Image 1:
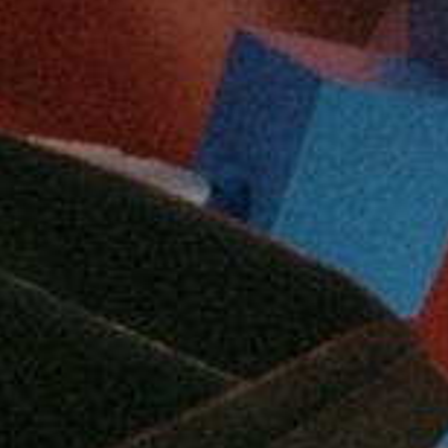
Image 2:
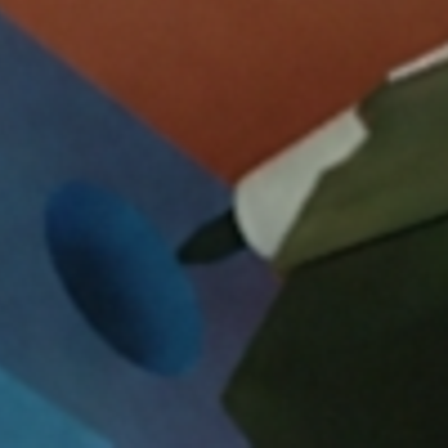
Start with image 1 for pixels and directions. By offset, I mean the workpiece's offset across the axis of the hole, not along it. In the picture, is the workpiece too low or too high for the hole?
It's too high in the picture.

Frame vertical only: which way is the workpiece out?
Toward the top

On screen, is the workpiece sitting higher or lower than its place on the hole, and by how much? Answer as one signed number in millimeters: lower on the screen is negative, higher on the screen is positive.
+2 mm

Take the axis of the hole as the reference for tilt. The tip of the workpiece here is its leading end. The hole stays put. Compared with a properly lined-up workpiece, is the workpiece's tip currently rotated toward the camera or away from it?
The tip is rotated 12.6° away from the camera.
